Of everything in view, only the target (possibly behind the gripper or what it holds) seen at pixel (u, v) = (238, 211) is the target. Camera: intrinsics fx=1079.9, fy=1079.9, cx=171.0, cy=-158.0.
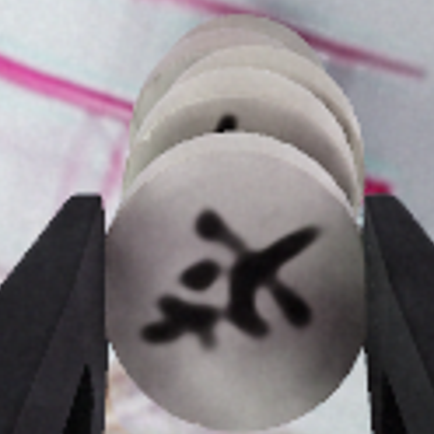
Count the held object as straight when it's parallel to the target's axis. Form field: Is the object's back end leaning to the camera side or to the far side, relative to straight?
The back end leans 10° to the camera side.

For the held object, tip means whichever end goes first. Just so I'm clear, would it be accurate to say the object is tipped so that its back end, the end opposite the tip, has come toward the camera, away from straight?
Yes

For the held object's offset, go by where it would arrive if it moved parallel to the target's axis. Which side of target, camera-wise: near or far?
Far.
